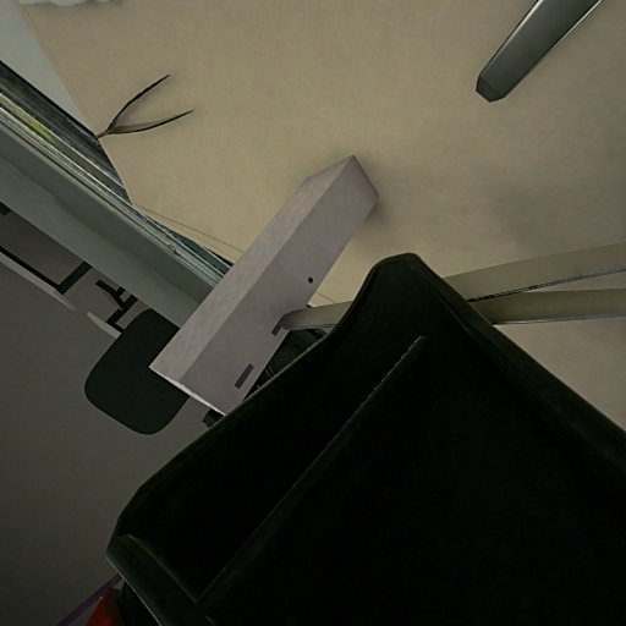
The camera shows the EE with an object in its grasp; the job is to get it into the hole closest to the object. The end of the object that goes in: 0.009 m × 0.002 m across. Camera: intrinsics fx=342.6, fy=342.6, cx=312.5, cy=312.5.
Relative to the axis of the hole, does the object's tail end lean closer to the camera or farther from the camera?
farther
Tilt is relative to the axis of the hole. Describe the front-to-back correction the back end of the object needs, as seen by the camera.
Leaning toward the camera
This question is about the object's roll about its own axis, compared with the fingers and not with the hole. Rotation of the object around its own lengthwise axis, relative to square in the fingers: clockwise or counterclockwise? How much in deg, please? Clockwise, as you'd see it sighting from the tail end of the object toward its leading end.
0 degrees
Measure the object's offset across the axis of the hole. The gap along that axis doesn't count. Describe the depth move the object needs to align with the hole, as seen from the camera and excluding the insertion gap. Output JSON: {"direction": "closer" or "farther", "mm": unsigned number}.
{"direction": "farther", "mm": 3.0}
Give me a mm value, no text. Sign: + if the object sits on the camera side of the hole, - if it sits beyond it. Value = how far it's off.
3.0
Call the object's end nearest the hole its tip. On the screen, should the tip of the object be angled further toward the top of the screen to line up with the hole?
Yes
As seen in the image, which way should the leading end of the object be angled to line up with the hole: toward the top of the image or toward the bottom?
top
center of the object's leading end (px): [281, 321]
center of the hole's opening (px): [279, 324]
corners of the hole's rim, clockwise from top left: [284, 312], [288, 317], [275, 336], [270, 332]
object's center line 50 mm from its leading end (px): [404, 307]
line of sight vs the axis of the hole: 33 degrees
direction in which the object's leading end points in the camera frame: [-0.72, 0.09, 0.69]
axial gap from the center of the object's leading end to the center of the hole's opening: 5.7 mm
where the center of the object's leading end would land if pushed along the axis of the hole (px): [273, 320]
